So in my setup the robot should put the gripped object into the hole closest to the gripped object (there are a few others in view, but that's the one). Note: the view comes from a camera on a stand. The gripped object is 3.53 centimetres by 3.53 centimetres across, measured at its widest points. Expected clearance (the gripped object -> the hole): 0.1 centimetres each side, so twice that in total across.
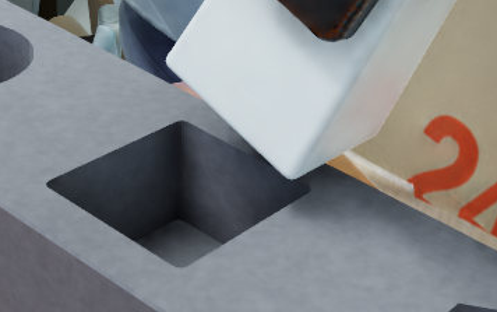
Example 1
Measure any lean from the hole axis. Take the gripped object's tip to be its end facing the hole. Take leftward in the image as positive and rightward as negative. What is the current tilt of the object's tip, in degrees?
23°
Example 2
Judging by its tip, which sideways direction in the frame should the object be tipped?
Right
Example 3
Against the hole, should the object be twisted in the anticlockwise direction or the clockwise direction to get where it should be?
clockwise
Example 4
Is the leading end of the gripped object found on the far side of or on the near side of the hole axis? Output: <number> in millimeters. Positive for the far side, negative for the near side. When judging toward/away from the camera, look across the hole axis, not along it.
+15
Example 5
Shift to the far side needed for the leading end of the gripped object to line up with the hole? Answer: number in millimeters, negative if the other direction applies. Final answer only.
-15
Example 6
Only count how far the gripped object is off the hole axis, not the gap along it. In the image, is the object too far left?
No
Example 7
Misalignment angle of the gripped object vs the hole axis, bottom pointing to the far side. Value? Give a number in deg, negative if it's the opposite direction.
+6
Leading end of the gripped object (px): [274, 101]
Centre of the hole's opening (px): [181, 186]
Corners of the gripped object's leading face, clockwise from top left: [159, 62], [261, 31], [377, 136], [289, 184]
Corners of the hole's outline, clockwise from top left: [42, 183], [182, 118], [314, 189], [180, 270]
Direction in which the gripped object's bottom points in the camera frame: [-0.49, 0.71, 0.50]
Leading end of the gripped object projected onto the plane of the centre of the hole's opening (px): [269, 151]
